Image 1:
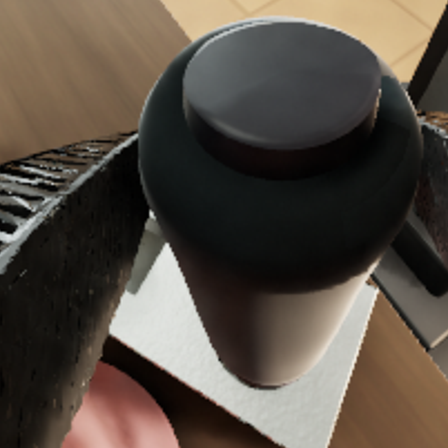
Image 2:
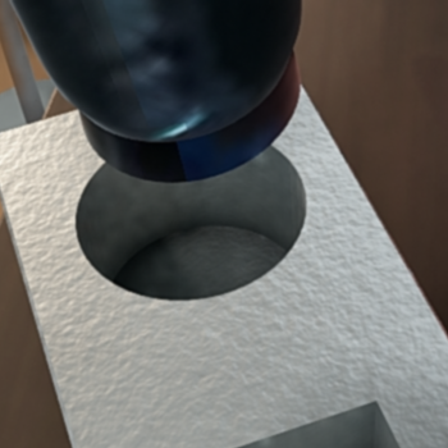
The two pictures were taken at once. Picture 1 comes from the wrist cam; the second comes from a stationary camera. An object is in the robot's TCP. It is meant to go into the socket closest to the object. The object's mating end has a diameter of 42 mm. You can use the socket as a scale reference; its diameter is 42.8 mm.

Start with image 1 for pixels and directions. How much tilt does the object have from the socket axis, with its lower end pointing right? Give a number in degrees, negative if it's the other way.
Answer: 1
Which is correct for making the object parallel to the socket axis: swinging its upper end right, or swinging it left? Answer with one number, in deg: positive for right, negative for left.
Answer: 1
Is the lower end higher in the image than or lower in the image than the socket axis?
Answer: lower
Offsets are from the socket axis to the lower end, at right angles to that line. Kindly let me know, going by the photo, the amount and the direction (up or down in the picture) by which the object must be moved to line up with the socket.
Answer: Up, 4.0 mm
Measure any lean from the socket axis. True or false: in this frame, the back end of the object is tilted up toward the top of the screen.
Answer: True
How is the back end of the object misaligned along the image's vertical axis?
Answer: Tilted up
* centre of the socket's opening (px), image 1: [264, 324]
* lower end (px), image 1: [267, 326]
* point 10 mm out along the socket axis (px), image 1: [265, 320]
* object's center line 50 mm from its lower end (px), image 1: [269, 272]
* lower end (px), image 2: [190, 98]
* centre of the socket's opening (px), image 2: [190, 208]
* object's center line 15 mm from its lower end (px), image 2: [172, 30]
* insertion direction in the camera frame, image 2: [0.10, 0.56, 0.83]
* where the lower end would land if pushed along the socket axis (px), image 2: [204, 195]
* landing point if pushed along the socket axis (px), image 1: [265, 336]
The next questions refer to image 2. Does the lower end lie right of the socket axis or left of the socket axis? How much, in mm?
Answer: right, 3.1 mm
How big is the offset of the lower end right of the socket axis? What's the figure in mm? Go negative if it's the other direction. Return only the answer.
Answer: 3.1
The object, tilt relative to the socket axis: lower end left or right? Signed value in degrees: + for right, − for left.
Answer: 5
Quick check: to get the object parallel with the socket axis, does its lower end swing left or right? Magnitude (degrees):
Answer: left, 5 degrees
